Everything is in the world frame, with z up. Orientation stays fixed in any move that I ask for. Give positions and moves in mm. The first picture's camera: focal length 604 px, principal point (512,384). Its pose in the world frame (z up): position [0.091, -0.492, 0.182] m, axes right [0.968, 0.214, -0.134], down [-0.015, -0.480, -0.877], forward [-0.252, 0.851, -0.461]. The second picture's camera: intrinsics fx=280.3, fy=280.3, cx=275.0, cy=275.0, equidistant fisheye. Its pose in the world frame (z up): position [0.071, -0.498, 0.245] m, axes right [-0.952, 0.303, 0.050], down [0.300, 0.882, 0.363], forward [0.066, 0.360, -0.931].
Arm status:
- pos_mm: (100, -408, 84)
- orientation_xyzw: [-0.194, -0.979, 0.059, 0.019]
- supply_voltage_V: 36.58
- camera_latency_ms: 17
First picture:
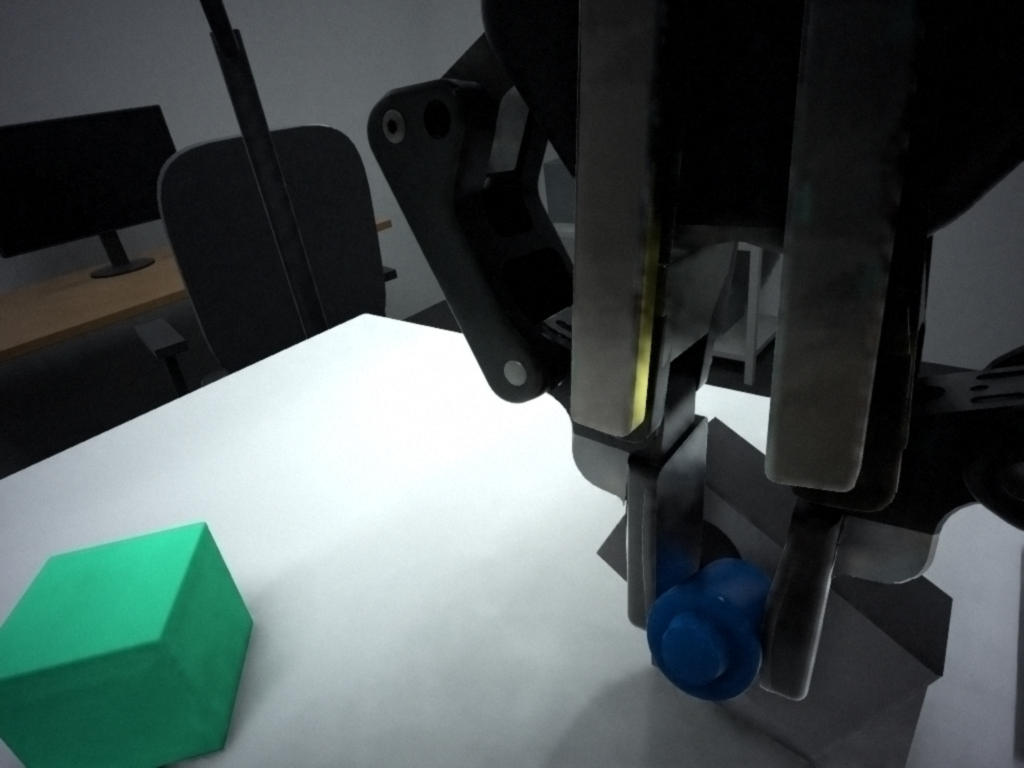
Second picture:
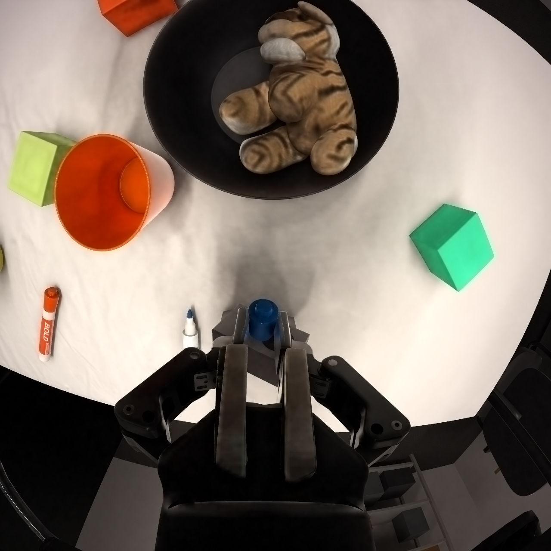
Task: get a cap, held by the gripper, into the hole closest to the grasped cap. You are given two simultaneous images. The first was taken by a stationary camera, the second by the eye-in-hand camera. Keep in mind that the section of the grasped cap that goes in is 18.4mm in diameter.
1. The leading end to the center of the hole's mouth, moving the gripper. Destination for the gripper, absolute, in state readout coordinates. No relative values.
(92, -396, 81)
